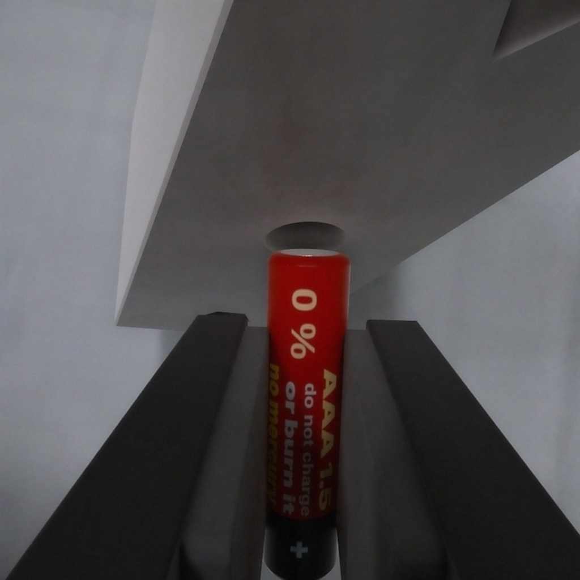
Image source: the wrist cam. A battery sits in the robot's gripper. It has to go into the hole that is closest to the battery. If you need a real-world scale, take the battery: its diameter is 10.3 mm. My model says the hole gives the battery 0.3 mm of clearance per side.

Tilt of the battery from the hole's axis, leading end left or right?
Right
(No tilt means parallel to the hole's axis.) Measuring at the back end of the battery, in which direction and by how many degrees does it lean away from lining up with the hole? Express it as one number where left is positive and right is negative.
+5°
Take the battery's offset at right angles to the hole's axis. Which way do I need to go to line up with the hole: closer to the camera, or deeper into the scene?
Deeper into the scene.
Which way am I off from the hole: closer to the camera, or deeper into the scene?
Closer to the camera.
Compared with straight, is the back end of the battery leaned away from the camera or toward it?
Away from the camera
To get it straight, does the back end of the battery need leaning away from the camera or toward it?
Toward the camera
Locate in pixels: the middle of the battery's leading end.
(309, 251)
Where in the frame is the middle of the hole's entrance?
(305, 241)
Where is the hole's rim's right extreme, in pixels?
(346, 238)
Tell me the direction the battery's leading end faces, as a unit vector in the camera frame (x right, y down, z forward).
[0.02, -0.98, -0.18]
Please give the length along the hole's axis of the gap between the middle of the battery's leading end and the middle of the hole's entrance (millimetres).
2.9 mm
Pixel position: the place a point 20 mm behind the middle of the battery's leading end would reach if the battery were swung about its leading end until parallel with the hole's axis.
(318, 417)
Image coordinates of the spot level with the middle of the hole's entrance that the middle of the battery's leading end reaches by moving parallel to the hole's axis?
(308, 230)
